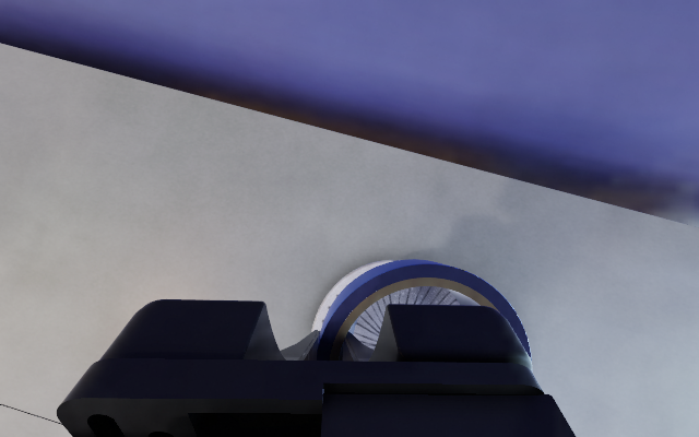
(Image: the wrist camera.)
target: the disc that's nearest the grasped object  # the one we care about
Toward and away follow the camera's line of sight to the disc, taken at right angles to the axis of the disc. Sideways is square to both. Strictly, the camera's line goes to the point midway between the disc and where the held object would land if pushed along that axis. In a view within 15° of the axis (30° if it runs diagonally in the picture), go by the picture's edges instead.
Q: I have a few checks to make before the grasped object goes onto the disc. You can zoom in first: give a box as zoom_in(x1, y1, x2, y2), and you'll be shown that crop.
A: zoom_in(200, 47, 590, 437)
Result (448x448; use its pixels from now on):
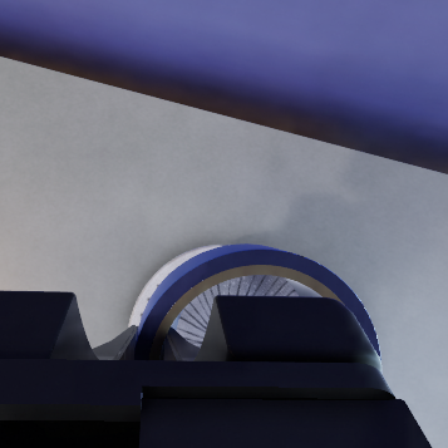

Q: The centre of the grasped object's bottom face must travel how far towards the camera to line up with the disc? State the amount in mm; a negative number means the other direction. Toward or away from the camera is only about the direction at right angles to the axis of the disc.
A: -1.4

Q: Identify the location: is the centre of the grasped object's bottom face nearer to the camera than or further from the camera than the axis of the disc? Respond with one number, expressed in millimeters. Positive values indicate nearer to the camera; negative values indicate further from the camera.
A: 1.4

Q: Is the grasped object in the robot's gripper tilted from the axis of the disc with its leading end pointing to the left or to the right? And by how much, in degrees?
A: 0°

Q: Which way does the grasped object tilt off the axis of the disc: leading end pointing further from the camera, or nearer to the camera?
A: Nearer

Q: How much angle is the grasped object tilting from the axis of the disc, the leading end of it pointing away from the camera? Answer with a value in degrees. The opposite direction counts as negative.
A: -6

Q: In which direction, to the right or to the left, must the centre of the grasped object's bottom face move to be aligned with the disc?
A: Left

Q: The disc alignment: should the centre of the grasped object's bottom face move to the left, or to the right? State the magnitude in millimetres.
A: Left, 6.7 mm

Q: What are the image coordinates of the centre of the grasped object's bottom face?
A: (243, 348)

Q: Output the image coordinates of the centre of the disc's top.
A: (226, 346)

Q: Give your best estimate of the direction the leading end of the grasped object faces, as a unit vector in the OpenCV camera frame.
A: [-0.06, 0.05, 1.00]

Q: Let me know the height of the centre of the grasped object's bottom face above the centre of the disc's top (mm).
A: 21.3 mm

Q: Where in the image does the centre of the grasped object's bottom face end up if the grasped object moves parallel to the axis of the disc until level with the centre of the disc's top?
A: (235, 336)

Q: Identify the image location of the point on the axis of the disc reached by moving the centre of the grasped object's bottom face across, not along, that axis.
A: (233, 359)

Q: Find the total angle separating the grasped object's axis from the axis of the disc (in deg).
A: 6°
